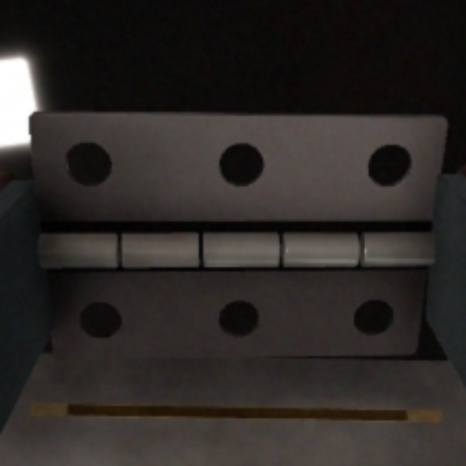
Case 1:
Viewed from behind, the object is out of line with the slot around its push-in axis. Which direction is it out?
Counterclockwise
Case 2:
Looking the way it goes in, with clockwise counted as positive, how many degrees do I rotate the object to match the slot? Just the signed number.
+3.2
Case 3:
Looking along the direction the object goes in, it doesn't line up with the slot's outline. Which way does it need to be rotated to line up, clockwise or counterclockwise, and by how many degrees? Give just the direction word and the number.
clockwise 3.2
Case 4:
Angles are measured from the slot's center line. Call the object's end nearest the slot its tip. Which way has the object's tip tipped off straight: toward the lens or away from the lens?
Toward the lens, by 17.0°.
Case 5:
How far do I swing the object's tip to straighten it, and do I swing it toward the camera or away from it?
17.0°, away from the camera
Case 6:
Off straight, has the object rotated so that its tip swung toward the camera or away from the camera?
Toward the camera
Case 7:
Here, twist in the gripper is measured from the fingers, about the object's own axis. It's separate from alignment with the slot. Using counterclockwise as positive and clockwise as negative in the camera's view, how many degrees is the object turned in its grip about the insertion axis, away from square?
+2.3°
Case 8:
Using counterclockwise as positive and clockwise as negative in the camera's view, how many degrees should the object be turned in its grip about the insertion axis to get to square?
-2.3°
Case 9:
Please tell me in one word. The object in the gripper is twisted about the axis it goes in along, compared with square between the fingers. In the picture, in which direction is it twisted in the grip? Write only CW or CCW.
CCW
